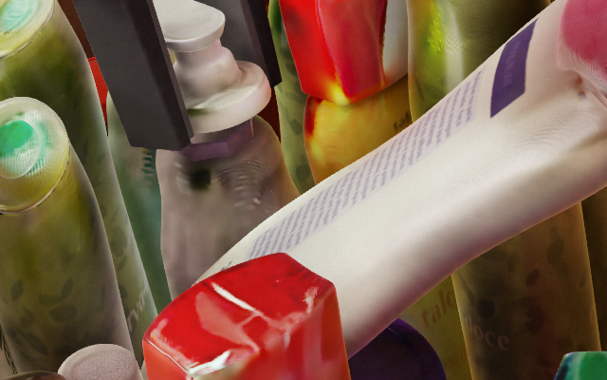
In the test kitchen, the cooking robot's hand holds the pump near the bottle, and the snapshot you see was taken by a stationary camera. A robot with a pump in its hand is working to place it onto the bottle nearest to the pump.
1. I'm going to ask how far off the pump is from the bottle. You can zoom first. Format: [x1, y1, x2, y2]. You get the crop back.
[130, 0, 350, 220]
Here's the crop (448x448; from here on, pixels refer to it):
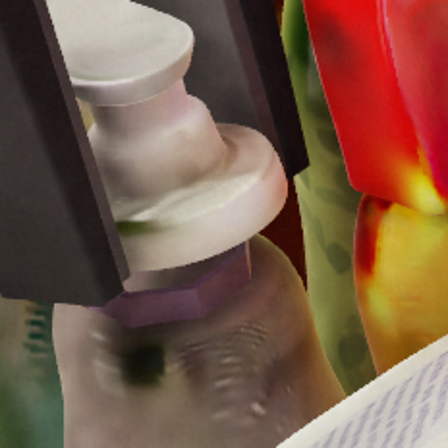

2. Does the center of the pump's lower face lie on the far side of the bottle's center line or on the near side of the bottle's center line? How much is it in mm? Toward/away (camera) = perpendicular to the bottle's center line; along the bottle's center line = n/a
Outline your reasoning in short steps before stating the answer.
Leading end at (183, 218), bottle at (159, 246)
Gap along the axis ≈ 6.6 mm
Pushed straight on, it lands at (190, 256)
Its miss has a component of 16.5 px to the near side
Scale that way ≈ 3.77 px/mm
Offset = 16.5 / 3.77 = 4.4 mm
Answer: Near side, 4.4 mm

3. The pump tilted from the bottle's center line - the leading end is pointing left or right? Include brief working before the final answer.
Leading end at (183, 218)
20 mm back along its center line: (144, 93)
If it were straight, that would be at (159, 97)
The difference has a component of 14.2 px left
At about 7.24 px/mm, that's 14.2 / 7.24 = 2.0 mm
Its tail end leans asin(2.0 / 20) = 6° that way, so its leading end points right
Answer: Right

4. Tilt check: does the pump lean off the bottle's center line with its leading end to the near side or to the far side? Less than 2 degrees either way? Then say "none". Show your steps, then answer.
If it were straight, the pump would be seen about 58° from end-on
It's seen about 64° from end-on
Its tail end leans 64 - 58 = 6° to the far side, so its leading end points to the near side
Answer: Near side

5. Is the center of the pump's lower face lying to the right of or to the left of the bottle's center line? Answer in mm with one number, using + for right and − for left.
4.0

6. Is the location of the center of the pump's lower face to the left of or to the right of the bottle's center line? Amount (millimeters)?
Right, 4.0 mm
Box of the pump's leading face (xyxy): [78, 164, 289, 274]
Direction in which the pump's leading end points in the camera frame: [0.24, 0.84, 0.49]
